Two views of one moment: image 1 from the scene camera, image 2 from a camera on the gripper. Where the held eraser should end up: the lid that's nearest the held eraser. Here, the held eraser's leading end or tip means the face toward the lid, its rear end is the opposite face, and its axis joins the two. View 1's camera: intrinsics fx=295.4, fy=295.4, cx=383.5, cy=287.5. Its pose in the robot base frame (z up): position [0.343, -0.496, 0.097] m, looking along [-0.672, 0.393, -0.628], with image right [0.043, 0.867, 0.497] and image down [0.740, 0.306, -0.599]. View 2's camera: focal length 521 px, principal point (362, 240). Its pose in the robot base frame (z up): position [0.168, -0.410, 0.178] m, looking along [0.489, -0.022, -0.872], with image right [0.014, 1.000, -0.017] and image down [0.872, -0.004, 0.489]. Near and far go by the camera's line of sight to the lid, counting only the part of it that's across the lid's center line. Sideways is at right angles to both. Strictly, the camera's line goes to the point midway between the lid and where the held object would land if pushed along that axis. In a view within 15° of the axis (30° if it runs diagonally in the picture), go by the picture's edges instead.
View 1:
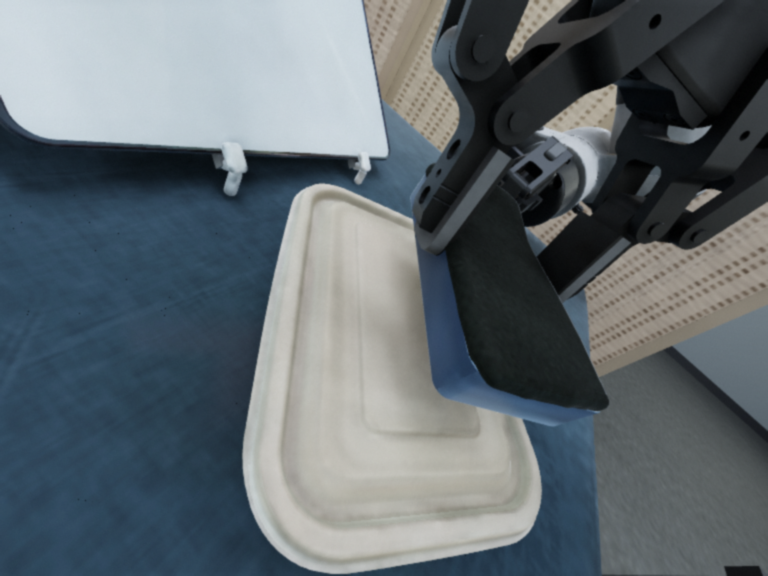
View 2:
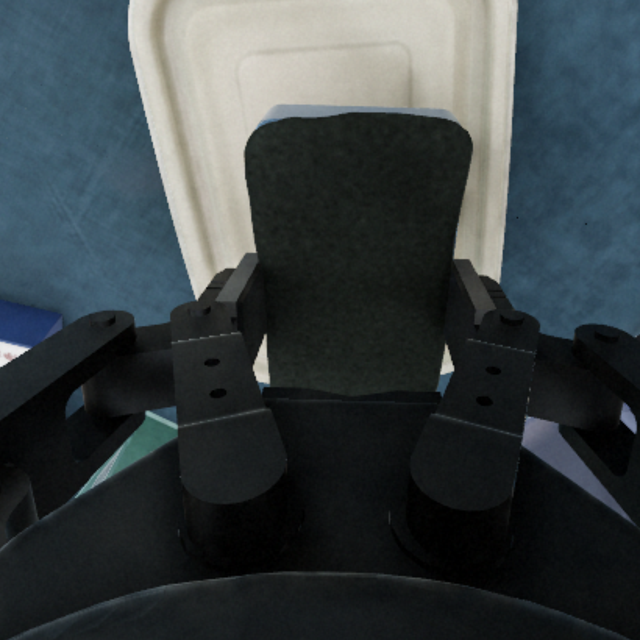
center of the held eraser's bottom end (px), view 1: (467, 286)
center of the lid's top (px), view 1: (410, 309)
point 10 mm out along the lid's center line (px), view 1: (421, 297)
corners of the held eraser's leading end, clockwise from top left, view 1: (408, 192), (484, 235), (558, 430), (431, 396)
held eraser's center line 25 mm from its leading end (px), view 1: (513, 246)
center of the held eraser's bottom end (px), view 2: (357, 270)
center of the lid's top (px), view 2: (335, 211)
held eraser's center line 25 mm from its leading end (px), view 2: (355, 319)
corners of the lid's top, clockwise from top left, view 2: (230, 52), (410, 41), (415, 331), (280, 336)
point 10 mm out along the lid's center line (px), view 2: (333, 224)
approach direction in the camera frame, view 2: [0.02, -0.49, 0.87]
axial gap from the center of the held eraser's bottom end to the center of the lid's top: 30.7 mm
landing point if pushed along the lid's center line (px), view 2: (359, 226)
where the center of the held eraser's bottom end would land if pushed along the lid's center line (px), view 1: (425, 323)
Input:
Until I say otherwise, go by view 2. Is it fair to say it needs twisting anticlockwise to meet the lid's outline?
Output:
Yes
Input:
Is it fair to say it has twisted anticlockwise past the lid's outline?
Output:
No
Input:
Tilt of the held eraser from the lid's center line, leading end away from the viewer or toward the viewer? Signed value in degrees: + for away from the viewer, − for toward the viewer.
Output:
-1
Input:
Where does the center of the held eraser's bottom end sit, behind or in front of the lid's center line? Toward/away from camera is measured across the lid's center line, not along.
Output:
behind
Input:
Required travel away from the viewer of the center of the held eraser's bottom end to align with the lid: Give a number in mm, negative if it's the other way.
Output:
-5.1
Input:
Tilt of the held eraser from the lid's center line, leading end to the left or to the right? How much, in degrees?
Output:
left, 1°
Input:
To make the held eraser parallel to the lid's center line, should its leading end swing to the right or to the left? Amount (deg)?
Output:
right, 1°
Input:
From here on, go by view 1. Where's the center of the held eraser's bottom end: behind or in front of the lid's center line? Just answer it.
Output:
behind
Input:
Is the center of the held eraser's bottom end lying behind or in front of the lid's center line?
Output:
behind
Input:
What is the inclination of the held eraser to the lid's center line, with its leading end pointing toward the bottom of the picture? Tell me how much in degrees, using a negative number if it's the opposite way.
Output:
-1
